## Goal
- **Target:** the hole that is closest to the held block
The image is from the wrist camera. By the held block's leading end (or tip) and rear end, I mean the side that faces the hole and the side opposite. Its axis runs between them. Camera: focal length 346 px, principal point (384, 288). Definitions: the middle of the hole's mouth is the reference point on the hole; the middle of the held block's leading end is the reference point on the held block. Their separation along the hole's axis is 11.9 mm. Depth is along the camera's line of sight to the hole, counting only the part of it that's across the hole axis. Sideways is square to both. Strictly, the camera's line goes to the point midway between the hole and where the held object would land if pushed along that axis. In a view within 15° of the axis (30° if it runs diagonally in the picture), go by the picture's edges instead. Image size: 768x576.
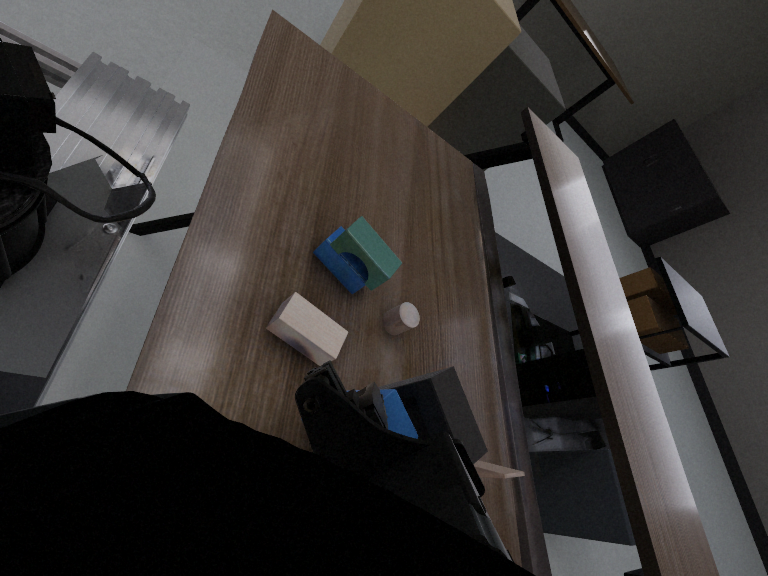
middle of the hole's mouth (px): (389, 429)
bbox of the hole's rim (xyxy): [353, 396, 436, 456]
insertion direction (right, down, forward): [0.72, -0.14, 0.68]
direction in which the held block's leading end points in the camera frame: [0.67, -0.36, 0.65]
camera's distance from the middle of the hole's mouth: 23.3 cm
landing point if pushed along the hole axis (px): (387, 403)

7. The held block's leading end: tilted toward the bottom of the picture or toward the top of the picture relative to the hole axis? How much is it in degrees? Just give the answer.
up, 11 degrees

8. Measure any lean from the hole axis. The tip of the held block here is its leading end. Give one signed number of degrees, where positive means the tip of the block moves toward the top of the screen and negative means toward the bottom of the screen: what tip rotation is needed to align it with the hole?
-11

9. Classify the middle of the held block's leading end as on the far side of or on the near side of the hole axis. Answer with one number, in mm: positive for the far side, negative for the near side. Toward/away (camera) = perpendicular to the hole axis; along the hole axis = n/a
-10

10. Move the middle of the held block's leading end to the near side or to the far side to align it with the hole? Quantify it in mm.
far side, 10 mm

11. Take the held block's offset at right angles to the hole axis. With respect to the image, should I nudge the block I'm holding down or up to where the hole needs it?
down

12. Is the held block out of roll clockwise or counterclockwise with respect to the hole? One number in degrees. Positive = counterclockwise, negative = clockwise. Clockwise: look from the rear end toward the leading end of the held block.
-7

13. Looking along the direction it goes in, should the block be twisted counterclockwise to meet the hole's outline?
Yes.
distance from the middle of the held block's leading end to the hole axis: 17 mm
